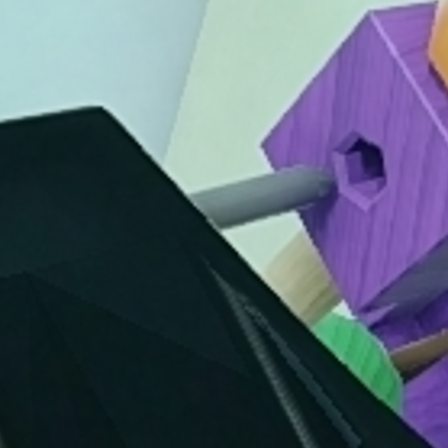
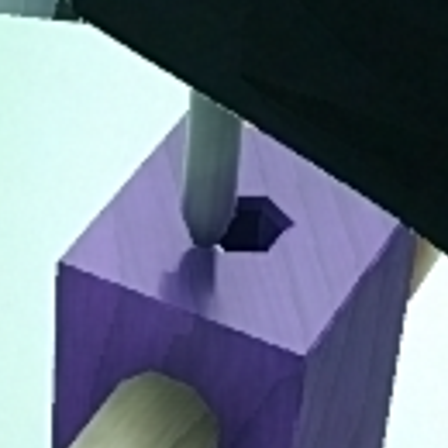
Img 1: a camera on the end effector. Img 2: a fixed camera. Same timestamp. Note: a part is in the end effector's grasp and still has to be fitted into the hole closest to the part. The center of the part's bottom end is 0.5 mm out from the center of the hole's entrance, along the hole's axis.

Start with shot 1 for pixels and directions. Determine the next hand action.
Move the part 4.4 mm toward the camera. Then push it straight in.
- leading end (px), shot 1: [328, 179]
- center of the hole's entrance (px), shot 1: [359, 170]
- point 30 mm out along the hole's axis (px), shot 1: [101, 235]
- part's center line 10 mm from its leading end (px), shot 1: [251, 200]
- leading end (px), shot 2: [204, 241]
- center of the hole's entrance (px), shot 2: [244, 223]
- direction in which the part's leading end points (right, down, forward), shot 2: [-0.01, 0.75, 0.66]
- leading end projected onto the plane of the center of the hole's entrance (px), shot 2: [204, 245]
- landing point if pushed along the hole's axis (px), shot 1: [331, 178]
